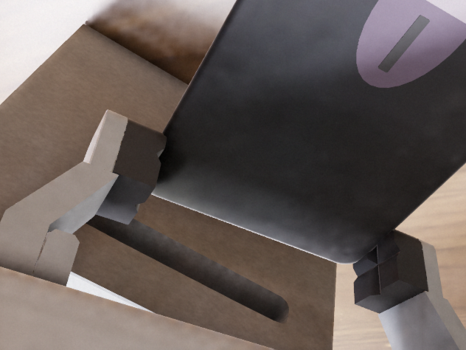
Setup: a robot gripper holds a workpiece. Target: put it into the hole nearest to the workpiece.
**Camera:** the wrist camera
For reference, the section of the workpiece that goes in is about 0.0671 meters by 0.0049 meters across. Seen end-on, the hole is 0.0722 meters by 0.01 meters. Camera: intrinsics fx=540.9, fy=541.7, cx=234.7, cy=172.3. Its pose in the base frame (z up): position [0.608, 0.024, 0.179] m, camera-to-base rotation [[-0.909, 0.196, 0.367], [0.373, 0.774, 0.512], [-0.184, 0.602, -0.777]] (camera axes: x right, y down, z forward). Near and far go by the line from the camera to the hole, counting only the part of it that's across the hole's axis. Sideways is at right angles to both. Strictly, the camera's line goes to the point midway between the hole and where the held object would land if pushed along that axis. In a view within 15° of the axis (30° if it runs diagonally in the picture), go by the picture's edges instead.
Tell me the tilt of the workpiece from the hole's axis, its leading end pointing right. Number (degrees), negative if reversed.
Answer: 1
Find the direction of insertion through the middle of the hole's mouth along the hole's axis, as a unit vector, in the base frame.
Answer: [0.78, 0.62, 0.00]
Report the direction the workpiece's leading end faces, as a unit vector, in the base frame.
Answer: [0.77, 0.63, 0.02]
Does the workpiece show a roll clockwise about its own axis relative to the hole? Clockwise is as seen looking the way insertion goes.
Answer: no
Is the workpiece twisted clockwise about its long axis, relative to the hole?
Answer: no
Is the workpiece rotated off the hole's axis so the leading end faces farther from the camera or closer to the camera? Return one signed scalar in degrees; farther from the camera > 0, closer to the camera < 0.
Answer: -1
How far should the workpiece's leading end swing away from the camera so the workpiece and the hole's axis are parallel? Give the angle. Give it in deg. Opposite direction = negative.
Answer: 1
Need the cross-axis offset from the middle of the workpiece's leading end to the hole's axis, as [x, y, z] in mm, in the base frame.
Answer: [5.5, -6.9, 0.0]
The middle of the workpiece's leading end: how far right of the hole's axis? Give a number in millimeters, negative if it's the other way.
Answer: 8
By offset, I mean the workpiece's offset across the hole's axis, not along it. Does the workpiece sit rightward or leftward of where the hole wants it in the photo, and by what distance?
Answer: Rightward, 8 mm
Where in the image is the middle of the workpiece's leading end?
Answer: (250, 228)
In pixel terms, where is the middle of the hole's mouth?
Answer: (184, 260)
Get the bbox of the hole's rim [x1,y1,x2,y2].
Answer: [71, 195, 288, 323]
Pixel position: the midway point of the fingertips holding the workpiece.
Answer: (271, 190)
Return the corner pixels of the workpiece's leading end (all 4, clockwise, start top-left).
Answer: (143, 182), (344, 257), (346, 268), (141, 193)
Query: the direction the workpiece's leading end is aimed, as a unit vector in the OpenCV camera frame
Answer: [-0.47, 0.66, 0.59]
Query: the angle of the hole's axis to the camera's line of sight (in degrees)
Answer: 42°
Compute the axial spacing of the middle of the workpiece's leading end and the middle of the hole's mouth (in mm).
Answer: 23 mm
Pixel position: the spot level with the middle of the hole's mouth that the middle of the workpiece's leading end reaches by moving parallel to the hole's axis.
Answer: (210, 273)
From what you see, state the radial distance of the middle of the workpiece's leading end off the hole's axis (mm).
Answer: 9 mm
